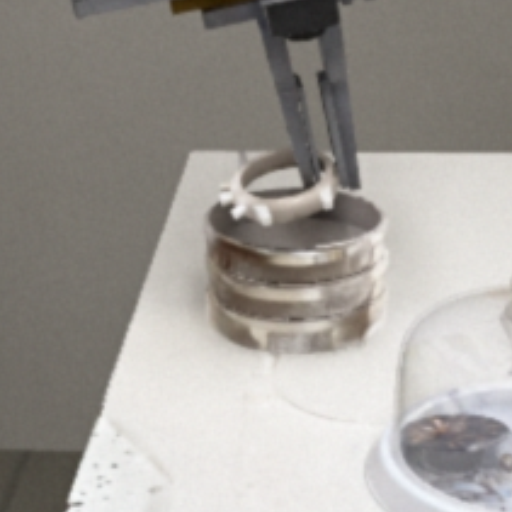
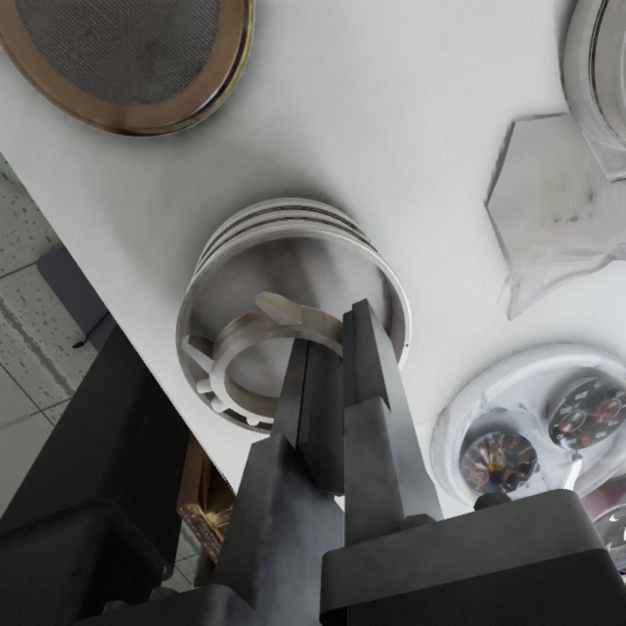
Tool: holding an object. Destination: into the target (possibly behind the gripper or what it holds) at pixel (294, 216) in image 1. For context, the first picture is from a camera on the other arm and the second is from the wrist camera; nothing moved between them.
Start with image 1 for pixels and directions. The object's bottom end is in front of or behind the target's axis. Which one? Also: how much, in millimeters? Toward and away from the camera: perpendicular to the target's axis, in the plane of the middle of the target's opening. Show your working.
Image 1: leading end at [286, 194], target at [294, 216]
Image 2: leading end at [286, 356], target at [297, 344]
Let g be the gap along the axis, d the offset away from image 1's camera, and s the offset to the right in image 1
s ≈ -2.9 mm
In image 1 it looks 8.2 mm out along the axis: 0.94 g + 0.34 d = 8.2
In image 2 it looks 2.8 mm out along the axis: 0.5 g - 0.83 d - 0.25 s = 2.8
Solving: g = 7.9 mm, d = 2.3 mm
Answer: behind, 2.3 mm
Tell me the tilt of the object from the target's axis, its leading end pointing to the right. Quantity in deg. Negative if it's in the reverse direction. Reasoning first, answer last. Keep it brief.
Leading end at [286, 194]
10 mm back along its center line: [282, 172]
If it were straight, that would be at [286, 169]
The difference has a component of 4.3 px to the left
At about 2.71 px/mm, that's 4.3 / 2.71 = 1.6 mm
Its tail end leans asin(1.6 / 10) = 9° that way, so its leading end points to the right
Answer: 9
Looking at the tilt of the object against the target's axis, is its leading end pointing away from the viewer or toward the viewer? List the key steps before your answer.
If it were straight, the object would be seen about 71° from end-on
It's seen about 58° from end-on
Its tail end leans 71 - 58 = 13° toward the viewer, so its leading end points away from the viewer
Answer: away
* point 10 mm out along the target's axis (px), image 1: [294, 191]
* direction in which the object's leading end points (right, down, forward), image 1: [0.17, 0.84, 0.52]
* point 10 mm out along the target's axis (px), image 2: [300, 362]
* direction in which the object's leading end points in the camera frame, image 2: [-0.06, -0.67, 0.74]
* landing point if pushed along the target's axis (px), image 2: [284, 342]
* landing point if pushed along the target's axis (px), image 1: [287, 214]
